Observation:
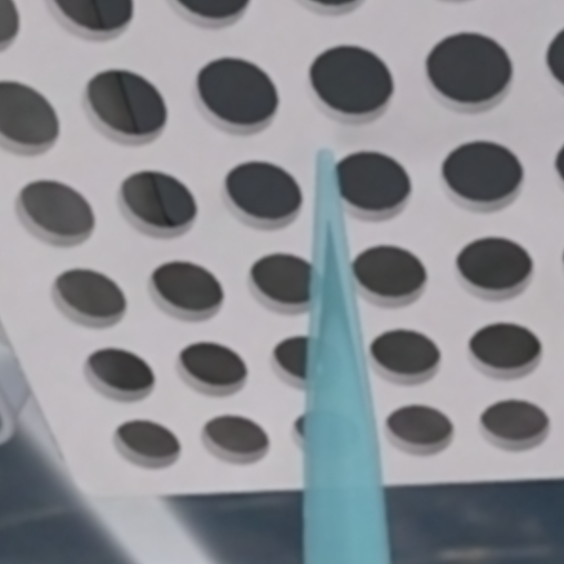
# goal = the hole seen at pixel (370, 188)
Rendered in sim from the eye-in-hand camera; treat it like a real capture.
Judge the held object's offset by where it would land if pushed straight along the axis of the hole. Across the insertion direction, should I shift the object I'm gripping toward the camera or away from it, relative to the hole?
I should shift it away from the camera.
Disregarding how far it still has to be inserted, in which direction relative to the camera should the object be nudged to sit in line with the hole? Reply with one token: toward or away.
away
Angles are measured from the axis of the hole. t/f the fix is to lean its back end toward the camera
true
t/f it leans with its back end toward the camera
false
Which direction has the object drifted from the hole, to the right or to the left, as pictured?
It has drifted to the left.
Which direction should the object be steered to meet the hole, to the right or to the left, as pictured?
It should be steered to the right.
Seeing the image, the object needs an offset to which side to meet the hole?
The right
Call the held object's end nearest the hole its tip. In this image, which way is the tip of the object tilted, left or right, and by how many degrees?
Left, 12 degrees
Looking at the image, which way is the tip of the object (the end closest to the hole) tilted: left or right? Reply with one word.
left
